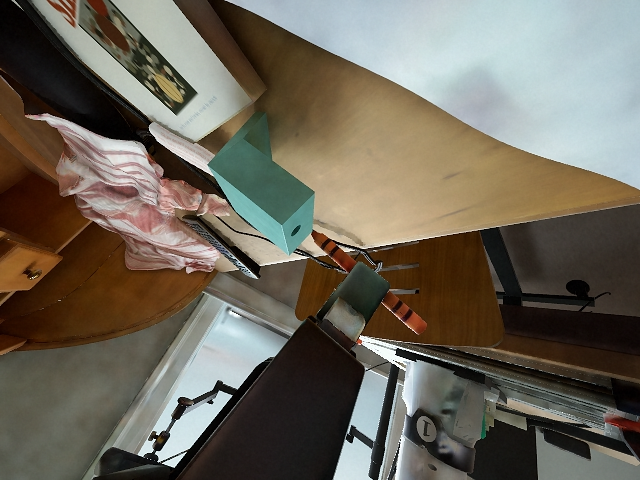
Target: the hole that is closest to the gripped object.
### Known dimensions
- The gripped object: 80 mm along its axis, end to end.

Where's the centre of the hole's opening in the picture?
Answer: (296, 230)
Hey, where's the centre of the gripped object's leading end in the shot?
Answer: (312, 232)
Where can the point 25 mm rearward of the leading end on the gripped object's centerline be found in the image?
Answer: (343, 259)
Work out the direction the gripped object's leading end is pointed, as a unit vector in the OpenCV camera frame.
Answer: [-0.73, -0.64, 0.23]
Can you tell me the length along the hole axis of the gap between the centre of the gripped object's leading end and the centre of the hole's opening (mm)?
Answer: 8.9 mm
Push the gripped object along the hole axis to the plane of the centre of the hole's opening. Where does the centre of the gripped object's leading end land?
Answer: (301, 223)
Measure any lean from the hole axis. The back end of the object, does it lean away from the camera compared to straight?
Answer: No
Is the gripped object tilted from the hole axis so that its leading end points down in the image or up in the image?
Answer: up
